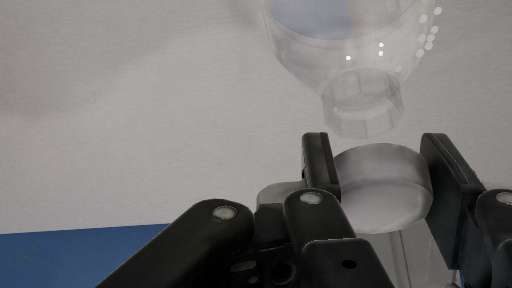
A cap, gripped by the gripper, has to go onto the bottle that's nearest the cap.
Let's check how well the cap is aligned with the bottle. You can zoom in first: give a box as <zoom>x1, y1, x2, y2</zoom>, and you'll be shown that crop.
<zoom>280, 30, 490, 240</zoom>
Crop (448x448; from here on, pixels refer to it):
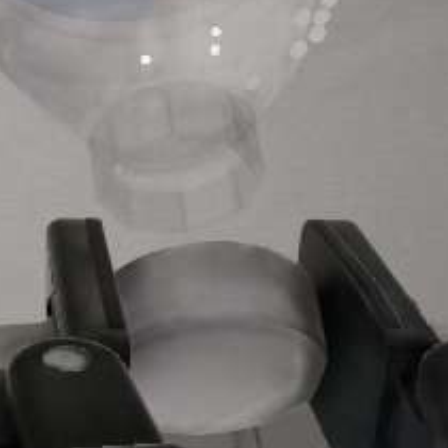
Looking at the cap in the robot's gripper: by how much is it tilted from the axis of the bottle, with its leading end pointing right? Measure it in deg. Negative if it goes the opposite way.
1
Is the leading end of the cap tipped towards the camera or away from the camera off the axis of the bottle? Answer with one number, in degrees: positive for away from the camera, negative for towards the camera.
1
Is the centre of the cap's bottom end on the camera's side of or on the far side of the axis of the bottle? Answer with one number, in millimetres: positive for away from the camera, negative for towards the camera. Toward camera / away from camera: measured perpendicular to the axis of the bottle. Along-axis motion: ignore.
-2.6
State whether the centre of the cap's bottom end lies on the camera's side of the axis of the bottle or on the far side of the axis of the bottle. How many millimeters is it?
2.6 mm to the camera's side
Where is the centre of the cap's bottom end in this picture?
(200,304)
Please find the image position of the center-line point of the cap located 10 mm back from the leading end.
(208,369)
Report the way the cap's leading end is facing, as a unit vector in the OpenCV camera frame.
[0.01, -0.80, 0.60]
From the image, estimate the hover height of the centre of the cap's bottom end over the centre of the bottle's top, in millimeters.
21.9
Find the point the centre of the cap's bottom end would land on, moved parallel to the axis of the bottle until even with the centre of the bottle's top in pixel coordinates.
(180,175)
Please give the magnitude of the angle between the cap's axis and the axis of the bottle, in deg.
2
